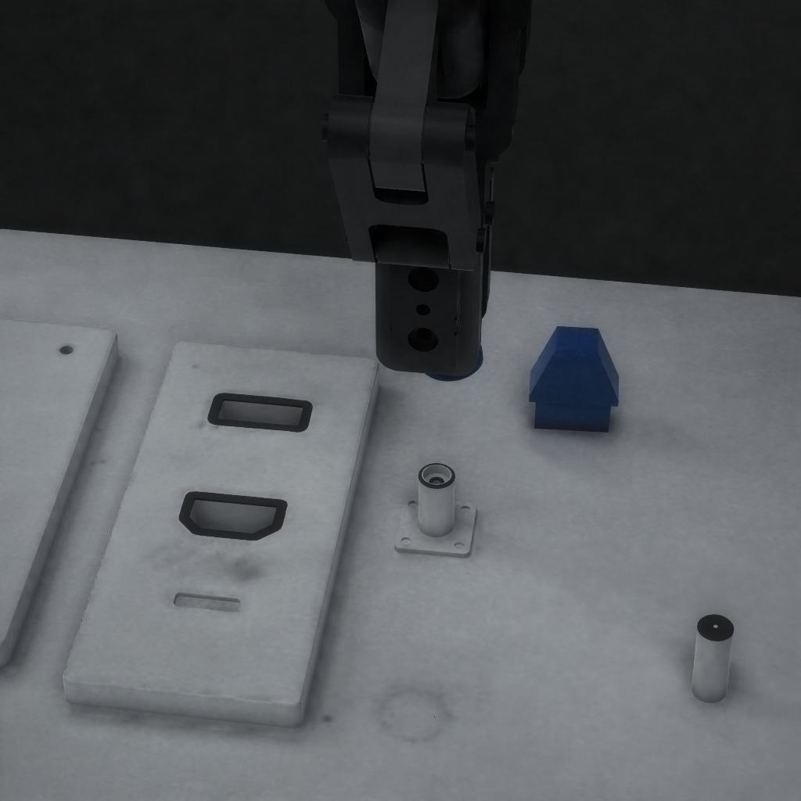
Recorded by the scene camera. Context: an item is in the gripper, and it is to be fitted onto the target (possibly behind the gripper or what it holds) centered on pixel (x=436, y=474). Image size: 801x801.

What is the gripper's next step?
Tilt the item's rear end 8° right, pivoting on its lower end. Shift the item 2.6 mm left and 8.1 mm to the near side. Then push it straight on.
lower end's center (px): (451, 362)
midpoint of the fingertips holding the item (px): (433, 310)
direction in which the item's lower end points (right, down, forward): [0.12, 0.77, 0.62]
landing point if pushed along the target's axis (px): (448, 451)
